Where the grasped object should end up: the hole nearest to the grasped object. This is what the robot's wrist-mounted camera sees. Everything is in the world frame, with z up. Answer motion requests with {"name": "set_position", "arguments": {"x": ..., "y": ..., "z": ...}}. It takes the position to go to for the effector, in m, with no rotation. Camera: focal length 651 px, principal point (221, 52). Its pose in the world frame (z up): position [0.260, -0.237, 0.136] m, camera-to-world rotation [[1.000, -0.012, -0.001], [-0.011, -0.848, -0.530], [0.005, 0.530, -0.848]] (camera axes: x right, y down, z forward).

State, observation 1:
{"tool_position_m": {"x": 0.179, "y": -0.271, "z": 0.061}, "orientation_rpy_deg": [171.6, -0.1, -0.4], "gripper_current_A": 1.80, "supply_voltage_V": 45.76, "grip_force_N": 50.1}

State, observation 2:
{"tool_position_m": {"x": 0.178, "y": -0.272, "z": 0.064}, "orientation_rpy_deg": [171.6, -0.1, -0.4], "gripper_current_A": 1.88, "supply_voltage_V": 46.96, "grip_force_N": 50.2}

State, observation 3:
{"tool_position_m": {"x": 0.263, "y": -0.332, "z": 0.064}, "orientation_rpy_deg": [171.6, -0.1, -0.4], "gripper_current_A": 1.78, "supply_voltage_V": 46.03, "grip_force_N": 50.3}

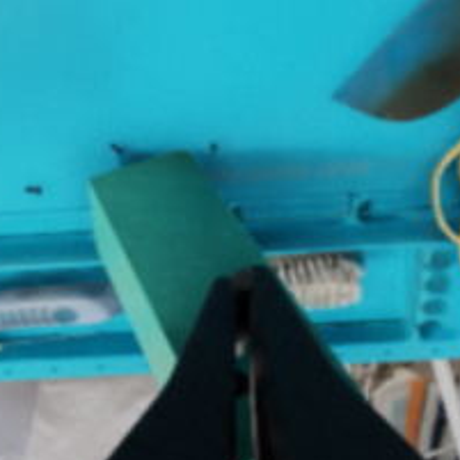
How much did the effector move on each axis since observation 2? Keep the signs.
{"x": 0.085, "y": -0.060, "z": 0.000}

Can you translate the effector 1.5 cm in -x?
{"name": "set_position", "arguments": {"x": 0.248, "y": -0.332, "z": 0.064}}

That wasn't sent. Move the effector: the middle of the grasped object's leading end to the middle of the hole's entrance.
{"name": "set_position", "arguments": {"x": 0.263, "y": -0.337, "z": 0.067}}
